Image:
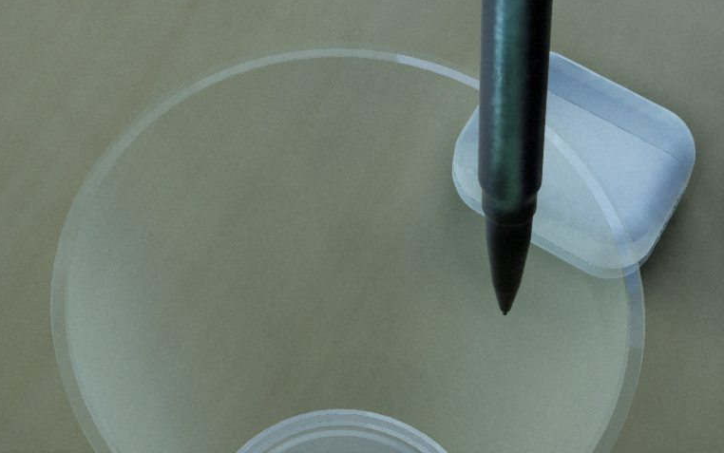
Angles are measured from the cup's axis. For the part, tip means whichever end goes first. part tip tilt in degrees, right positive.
5
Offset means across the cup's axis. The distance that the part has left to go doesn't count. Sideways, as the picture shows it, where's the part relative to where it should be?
Too far right
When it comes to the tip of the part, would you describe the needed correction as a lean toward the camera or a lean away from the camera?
Away
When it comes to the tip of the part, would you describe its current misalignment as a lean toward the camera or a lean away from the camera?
Toward
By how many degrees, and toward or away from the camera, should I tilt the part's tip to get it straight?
8 degrees, away from the camera.
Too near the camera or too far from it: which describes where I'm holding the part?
Too near the camera.
